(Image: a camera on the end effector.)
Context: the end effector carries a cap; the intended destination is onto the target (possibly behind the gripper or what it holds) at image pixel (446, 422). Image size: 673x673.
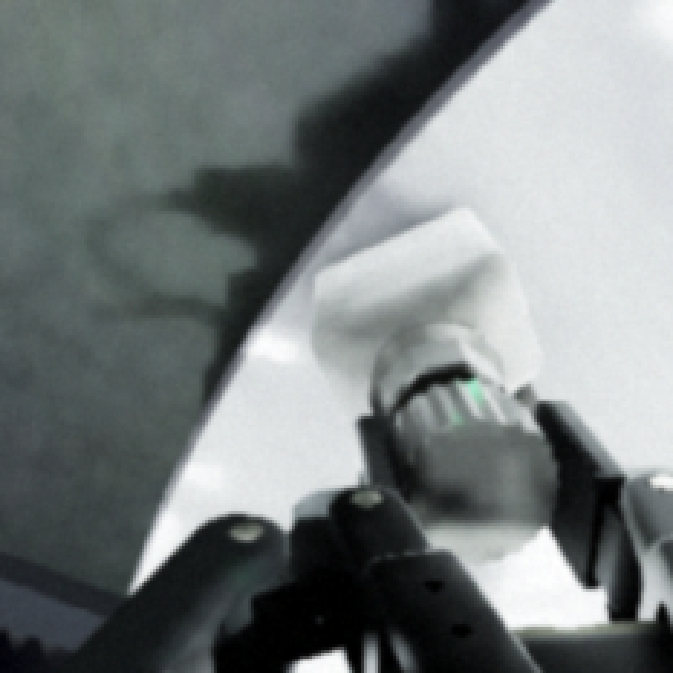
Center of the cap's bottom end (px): (458, 454)
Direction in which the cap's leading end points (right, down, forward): [-0.04, -0.48, 0.88]
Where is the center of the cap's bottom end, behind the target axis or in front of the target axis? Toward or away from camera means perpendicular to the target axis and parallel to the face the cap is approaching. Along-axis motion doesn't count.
Behind
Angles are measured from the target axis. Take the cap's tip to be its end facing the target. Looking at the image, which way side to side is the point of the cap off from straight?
Left
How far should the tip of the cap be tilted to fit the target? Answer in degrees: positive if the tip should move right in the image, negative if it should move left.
+4°
